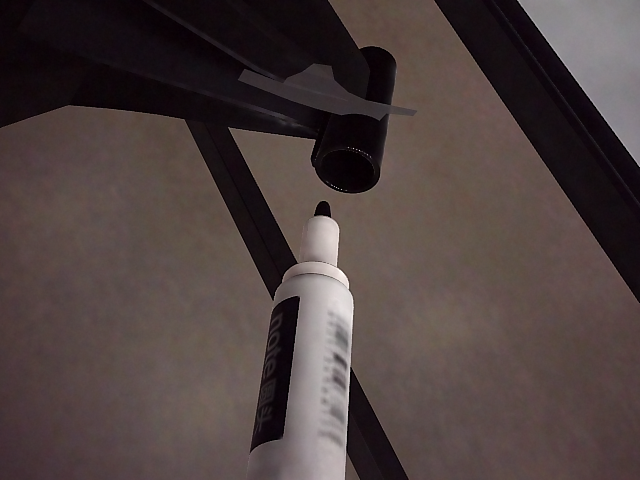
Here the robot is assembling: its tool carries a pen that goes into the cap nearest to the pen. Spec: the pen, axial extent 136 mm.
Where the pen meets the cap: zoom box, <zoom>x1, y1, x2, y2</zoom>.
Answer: <zoom>250, 110, 470, 330</zoom>
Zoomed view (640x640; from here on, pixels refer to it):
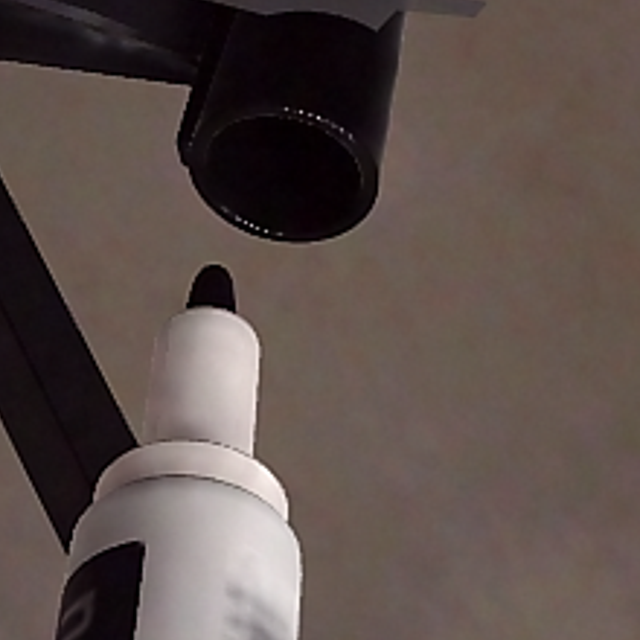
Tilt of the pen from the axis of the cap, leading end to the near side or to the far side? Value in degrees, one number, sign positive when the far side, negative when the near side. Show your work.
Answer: Leading end at [215, 269]
20 mm back along its center line: [194, 473]
If it were straight, that would be at [157, 487]
The difference has a component of 19.6 px to the near side
At about 8.65 px/mm, that's 19.6 / 8.65 = 2.3 mm
Its tail end leans asin(2.3 / 20) = 7° that way, so its leading end points to the far side
Answer: +7
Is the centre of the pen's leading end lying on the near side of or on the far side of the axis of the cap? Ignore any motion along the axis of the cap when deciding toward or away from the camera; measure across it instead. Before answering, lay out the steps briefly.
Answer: Leading end at [215, 269], cap at [281, 178]
Gap along the axis ≈ 7.2 mm
Pushed straight in, it lands at [234, 199]
Its miss has a component of 32.3 px to the far side
Scale that way ≈ 9.25 px/mm
Offset = 32.3 / 9.25 = 3.5 mm
Answer: Far side
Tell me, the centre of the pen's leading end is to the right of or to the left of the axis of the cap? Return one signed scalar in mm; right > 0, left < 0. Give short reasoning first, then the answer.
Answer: Leading end at [215, 269], cap at [281, 178]
Gap along the axis ≈ 7.2 mm
Pushed straight in, it lands at [234, 199]
Its miss has a component of 40.9 px left
Scale that way ≈ 13.49 px/mm
Offset = 40.9 / 13.49 = 3.0 mm
Answer: -3.0
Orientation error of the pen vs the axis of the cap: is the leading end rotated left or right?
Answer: Left
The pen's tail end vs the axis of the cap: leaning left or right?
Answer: Right
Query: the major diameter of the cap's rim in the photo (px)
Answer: 159 px
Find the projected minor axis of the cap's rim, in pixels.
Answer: 110 px
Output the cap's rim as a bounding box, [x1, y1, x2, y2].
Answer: [203, 119, 360, 233]
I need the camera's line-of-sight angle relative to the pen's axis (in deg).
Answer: 43°
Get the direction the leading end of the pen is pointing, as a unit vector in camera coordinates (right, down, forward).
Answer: [0.07, -0.71, 0.70]
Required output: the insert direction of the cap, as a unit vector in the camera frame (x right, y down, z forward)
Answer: [0.20, -0.76, 0.62]
